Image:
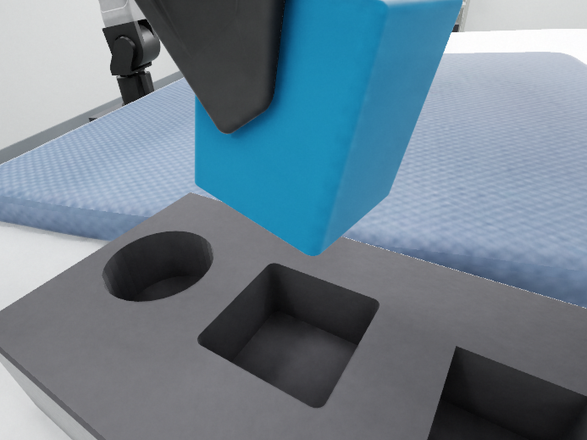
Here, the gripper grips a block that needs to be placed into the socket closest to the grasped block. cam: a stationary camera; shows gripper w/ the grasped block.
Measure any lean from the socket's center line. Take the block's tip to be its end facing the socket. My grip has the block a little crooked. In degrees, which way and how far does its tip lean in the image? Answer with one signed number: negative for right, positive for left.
11.2°
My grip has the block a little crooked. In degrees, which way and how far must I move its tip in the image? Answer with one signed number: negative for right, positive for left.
-11.2°
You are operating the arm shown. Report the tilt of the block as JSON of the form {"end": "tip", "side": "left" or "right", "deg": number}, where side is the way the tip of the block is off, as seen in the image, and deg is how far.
{"end": "tip", "side": "left", "deg": 11.2}
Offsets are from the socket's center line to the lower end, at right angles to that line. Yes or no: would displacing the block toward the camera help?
Yes
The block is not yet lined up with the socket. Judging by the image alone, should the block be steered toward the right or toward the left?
Toward the left
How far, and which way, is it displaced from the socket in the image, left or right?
2.5 mm right
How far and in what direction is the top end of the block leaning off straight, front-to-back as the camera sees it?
5.2° toward the camera
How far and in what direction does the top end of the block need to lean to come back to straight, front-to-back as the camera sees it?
5.2° away from the camera
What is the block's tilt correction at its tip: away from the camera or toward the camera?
The tip needs 5.2° toward the camera.
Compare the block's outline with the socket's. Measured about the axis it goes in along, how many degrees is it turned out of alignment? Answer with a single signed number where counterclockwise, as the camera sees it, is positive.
-5.9 degrees
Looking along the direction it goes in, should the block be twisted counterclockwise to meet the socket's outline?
Yes.
